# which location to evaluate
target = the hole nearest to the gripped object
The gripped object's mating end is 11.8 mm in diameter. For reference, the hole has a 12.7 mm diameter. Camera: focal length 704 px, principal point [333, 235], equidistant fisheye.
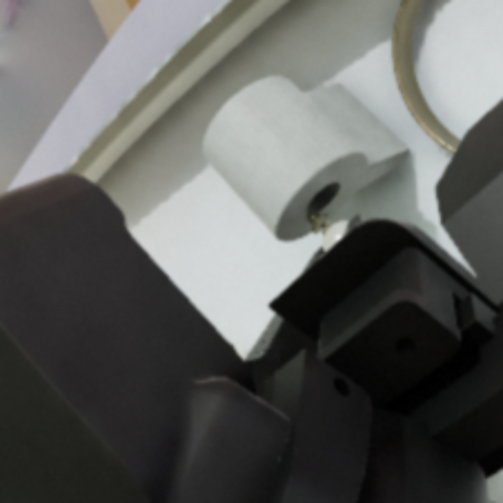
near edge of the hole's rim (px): [317, 192]
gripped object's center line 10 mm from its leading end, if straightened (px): [331, 238]
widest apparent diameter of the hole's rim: 43 px
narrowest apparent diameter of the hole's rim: 15 px
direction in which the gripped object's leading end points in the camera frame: [-0.75, -0.61, 0.26]

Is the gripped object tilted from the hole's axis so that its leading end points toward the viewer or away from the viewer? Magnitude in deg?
toward, 2.6 deg

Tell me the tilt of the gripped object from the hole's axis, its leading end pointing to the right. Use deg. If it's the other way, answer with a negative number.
-7.2

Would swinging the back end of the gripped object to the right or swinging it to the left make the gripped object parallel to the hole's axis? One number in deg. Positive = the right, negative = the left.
-7.2

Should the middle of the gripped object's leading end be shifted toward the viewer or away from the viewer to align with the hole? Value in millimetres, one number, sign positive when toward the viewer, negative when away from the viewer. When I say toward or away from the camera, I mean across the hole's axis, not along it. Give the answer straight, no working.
-2.3
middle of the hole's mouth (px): [323, 198]
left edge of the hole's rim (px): [307, 213]
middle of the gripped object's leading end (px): [309, 213]
